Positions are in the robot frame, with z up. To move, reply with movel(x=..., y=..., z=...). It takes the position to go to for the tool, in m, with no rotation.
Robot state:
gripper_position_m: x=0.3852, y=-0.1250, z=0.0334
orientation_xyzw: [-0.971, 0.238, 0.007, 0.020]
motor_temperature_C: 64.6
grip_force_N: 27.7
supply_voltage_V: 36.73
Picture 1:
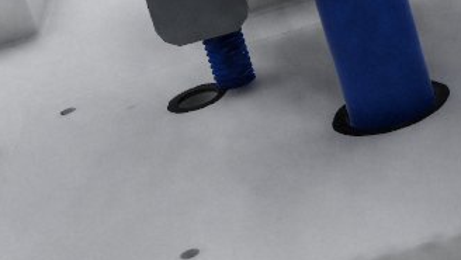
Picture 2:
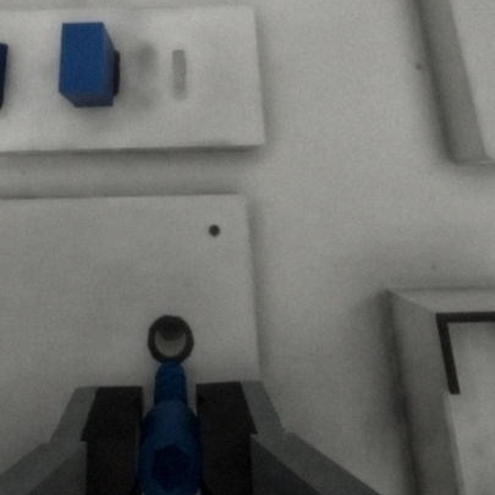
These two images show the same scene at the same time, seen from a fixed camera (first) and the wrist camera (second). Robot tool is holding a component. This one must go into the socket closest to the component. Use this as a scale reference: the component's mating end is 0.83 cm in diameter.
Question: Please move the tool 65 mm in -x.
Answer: movel(x=0.3202, y=-0.1250, z=0.0334)
